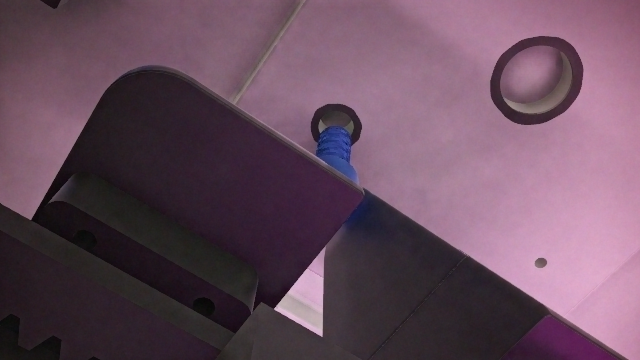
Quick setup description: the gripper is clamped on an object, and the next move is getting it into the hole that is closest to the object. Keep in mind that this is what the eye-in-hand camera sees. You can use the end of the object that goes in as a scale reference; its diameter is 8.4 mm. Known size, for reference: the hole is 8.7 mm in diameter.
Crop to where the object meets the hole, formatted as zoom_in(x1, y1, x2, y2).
zoom_in(290, 100, 390, 200)
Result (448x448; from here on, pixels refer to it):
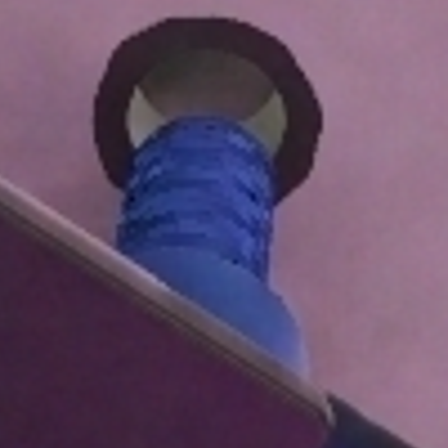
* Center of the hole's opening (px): [206, 123]
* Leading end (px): [201, 181]
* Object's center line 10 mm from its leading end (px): [192, 267]
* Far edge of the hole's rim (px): [204, 197]
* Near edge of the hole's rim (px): [208, 48]
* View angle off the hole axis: 22°
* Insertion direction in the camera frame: [0.03, -0.45, 0.89]
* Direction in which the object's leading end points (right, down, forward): [0.07, -0.51, 0.86]
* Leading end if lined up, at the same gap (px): [206, 130]
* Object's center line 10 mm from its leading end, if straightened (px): [199, 255]
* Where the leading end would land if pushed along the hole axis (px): [201, 173]
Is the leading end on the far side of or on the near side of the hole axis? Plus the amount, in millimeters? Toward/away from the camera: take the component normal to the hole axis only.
Far side, 3.0 mm
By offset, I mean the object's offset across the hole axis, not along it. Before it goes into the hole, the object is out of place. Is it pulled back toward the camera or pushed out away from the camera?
Pushed out
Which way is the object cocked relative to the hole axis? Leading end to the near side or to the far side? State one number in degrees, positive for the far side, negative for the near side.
-4
